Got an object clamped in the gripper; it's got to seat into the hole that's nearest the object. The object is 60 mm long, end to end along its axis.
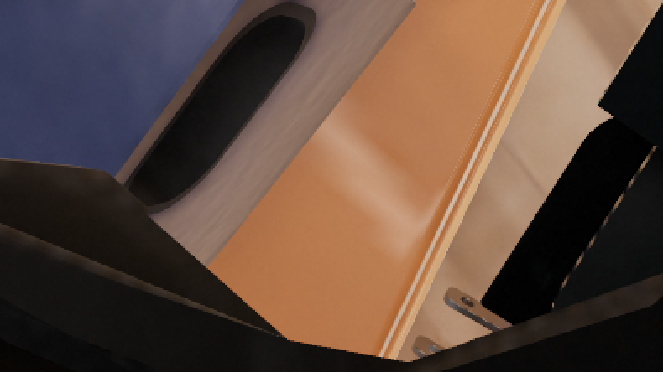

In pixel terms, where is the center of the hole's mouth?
[218, 115]
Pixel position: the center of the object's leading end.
[429, 317]
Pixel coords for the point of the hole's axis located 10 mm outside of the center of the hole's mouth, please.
[260, 151]
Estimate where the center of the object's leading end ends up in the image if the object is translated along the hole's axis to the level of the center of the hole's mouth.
[218, 134]
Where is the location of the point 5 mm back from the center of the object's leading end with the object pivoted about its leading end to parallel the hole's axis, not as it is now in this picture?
[448, 334]
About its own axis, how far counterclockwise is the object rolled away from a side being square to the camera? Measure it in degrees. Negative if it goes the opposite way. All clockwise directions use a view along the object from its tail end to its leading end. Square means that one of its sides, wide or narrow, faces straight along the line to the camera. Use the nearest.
26
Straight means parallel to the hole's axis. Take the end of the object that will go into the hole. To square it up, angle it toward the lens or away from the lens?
Away from the lens
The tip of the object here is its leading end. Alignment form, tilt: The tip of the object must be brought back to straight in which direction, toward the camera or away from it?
The tip must be brought back 6° away from the camera.
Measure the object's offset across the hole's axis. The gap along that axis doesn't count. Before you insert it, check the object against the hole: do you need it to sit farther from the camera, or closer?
Closer
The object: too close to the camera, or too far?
Too far
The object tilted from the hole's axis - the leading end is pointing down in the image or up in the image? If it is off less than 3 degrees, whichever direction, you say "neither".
down
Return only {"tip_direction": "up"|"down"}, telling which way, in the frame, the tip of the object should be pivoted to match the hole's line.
{"tip_direction": "up"}
